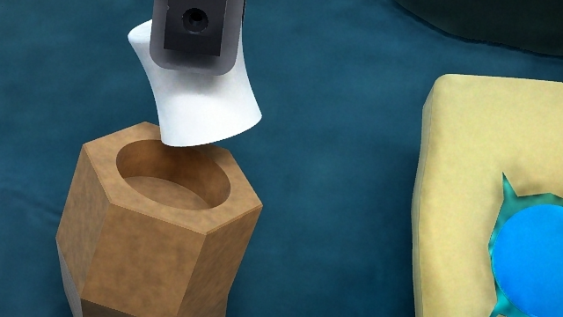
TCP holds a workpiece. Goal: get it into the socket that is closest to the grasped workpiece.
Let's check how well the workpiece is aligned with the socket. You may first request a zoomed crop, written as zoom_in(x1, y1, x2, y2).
zoom_in(60, 27, 350, 317)
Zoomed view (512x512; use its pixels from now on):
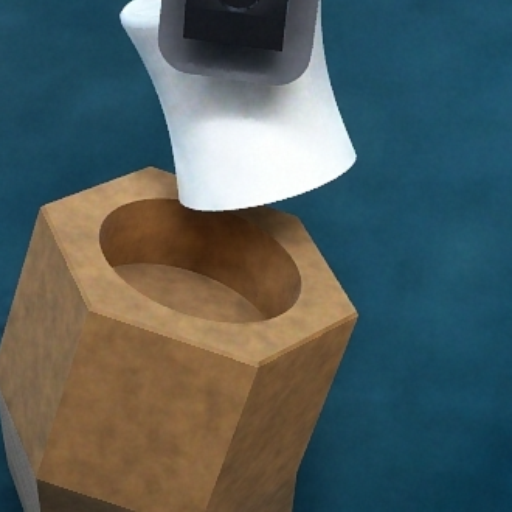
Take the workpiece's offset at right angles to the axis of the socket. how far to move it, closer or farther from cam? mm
closer, 15.2 mm
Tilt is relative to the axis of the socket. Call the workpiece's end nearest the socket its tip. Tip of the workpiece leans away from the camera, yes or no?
No
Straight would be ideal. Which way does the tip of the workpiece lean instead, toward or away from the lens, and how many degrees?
Toward the lens, 10°
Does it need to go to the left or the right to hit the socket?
left
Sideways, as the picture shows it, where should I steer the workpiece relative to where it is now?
Further left
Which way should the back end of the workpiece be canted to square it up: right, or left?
It should be canted right.
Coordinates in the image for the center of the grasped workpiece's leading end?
(267, 176)
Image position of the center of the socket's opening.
(201, 258)
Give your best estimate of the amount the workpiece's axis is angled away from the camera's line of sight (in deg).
74
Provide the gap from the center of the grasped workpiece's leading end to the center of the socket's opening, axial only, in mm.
8.8
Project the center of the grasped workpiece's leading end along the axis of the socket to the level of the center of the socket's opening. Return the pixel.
(251, 222)
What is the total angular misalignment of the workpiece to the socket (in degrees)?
34
